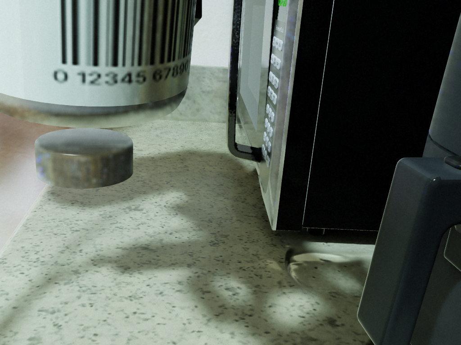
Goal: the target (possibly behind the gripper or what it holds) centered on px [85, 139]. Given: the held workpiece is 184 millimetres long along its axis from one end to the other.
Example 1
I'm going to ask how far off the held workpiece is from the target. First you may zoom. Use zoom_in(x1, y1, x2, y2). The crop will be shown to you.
zoom_in(0, 0, 250, 250)
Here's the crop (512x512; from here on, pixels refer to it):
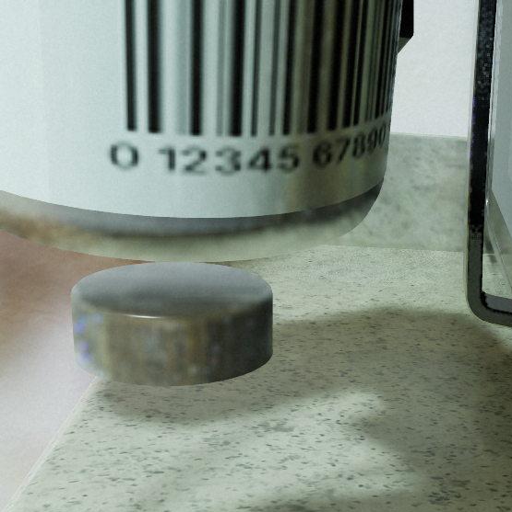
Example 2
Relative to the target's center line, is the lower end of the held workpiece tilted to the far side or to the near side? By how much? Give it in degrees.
Far side, 7°
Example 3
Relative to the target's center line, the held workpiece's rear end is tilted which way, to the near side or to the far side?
Near side
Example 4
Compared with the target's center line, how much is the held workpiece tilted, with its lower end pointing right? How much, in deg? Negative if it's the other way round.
-1
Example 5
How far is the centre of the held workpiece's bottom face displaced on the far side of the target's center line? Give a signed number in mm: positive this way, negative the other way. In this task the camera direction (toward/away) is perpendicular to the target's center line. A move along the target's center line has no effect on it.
-2.6
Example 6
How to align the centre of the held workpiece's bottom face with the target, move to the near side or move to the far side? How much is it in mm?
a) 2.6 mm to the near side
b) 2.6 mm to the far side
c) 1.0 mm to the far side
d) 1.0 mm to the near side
b
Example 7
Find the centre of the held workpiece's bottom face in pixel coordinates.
(174, 191)
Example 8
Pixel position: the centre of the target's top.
(174, 284)
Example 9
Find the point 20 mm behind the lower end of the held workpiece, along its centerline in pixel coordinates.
(174, 30)
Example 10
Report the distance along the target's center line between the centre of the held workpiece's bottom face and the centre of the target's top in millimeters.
13.2 mm
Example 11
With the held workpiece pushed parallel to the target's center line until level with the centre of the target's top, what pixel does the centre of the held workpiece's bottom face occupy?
(176, 290)
